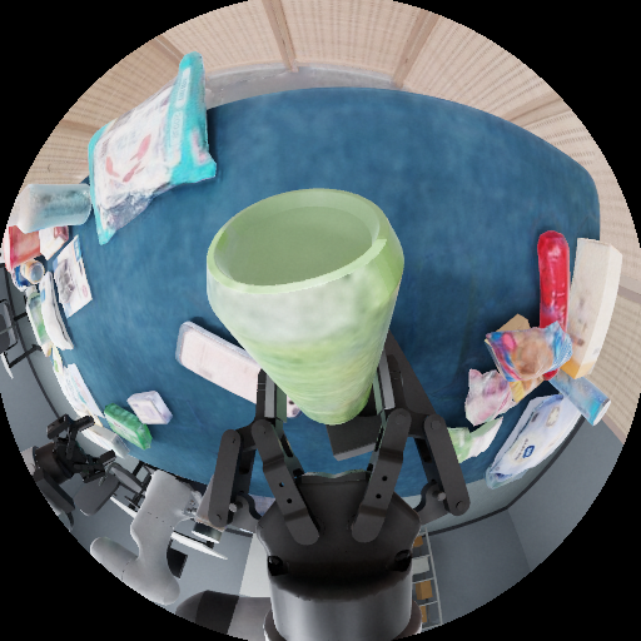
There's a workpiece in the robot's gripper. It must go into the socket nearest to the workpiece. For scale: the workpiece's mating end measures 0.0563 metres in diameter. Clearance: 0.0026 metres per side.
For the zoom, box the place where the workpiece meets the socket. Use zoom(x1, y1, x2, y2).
zoom(190, 160, 550, 520)
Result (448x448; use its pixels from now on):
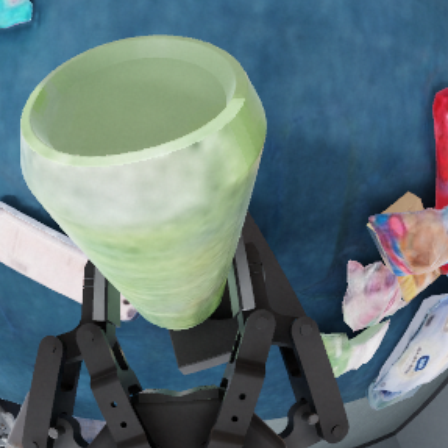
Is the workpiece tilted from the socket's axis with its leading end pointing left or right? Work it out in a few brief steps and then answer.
Leading end at [178, 289]
50 mm back along its center line: [171, 261]
If it were straight, that would be at [163, 245]
The difference has a component of 6.1 px right
At about 2.02 px/mm, that's 6.1 / 2.02 = 3.0 mm
Its back end leans asin(3.0 / 50) = 3° that way, so its leading end points left
Answer: left
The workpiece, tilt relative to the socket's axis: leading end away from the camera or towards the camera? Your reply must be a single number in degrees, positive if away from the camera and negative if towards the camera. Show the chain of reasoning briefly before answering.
Leading end at [178, 289]
50 mm back along its center line: [171, 261]
If it were straight, that would be at [163, 245]
The difference has a component of 16.0 px towards the camera
At about 1.65 px/mm, that's 16.0 / 1.65 = 9.7 mm
Its back end leans asin(9.7 / 50) = 11° that way, so its leading end points away from the camera
Answer: 11
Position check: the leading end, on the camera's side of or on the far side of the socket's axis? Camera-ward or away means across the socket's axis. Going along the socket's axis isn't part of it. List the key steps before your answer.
Leading end at [178, 289], socket at [219, 277]
Gap along the axis ≈ 7.1 mm
Pushed straight in, it lands at [180, 294]
Its miss has a component of 9.2 px towards the camera
Scale that way ≈ 1.3 px/mm
Offset = 9.2 / 1.3 = 7.1 mm
Answer: camera's side
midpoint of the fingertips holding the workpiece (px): [170, 251]
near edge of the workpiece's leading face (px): [184, 330]
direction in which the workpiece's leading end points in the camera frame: [0.12, 0.56, 0.82]
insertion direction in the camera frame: [0.20, 0.70, 0.69]
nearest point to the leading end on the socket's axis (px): [219, 272]
